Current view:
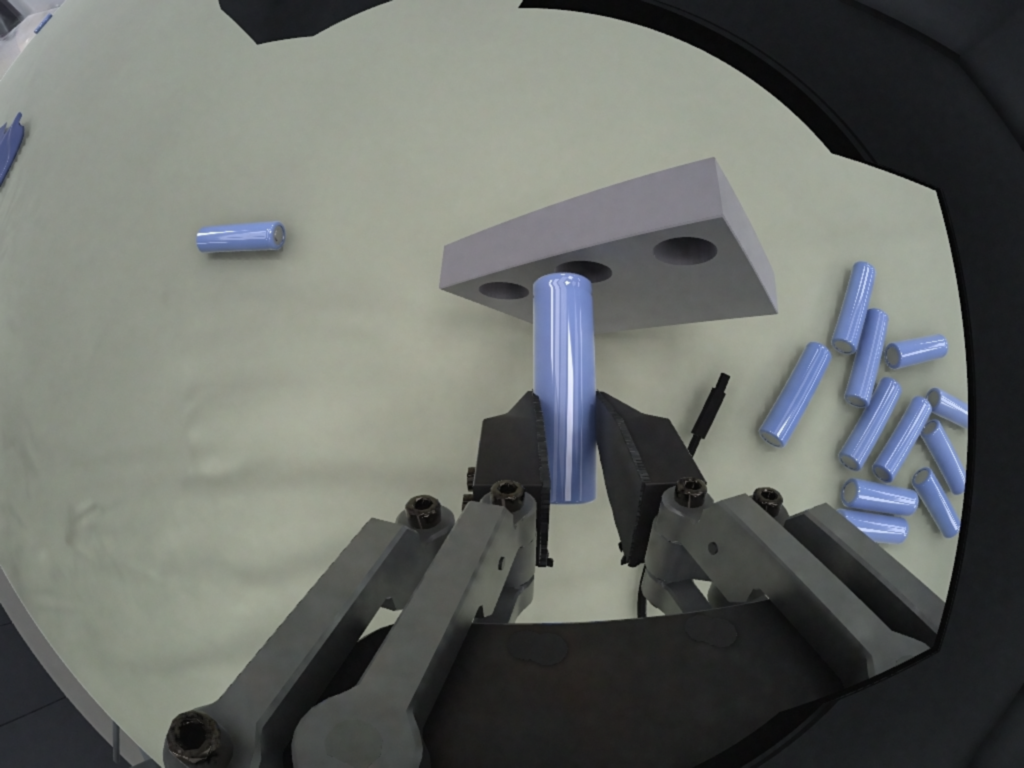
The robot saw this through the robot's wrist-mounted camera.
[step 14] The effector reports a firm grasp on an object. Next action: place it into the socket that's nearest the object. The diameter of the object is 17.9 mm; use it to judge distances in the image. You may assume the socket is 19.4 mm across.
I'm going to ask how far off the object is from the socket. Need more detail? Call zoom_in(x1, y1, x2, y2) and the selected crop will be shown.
zoom_in(400, 190, 720, 510)
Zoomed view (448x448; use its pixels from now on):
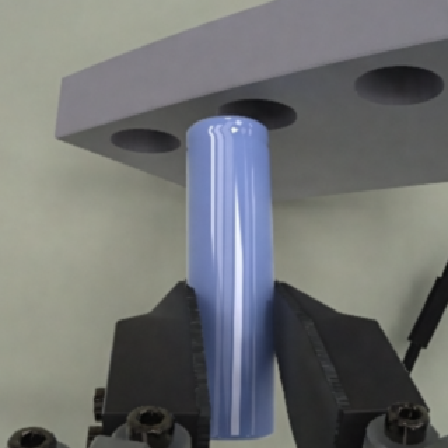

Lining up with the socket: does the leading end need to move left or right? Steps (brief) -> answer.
Leading end at (227, 129), socket at (256, 115)
Gap along the axis ≈ 7.9 mm
Pushed straight in, it lands at (228, 97)
Its miss has a component of 28.6 px left
Scale that way ≈ 4.35 px/mm
Offset = 28.6 / 4.35 = 6.6 mm
=> Right

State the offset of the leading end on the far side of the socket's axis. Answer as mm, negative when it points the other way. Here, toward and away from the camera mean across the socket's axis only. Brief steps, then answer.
Leading end at (227, 129), socket at (256, 115)
Gap along the axis ≈ 7.9 mm
Pushed straight in, it lands at (228, 97)
Its miss has a component of 17.4 px toward the camera
Scale that way ≈ 1.71 px/mm
Offset = 17.4 / 1.71 = 10.2 mm
=> -10.2

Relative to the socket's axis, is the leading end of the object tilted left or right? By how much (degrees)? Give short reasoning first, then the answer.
Leading end at (227, 129)
50 mm back along its center line: (231, 362)
If it were straight, that would be at (215, 362)
The difference has a component of 15.9 px right
At about 4.9 px/mm, that's 15.9 / 4.9 = 3.2 mm
Its rear end leans asin(3.2 / 50) = 4° that way, so its leading end points left
=> Left, 4°
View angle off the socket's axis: 67°
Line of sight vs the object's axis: 68°
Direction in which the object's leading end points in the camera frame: [0.01, -0.99, 0.15]
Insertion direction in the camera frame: [0.07, -0.99, 0.14]
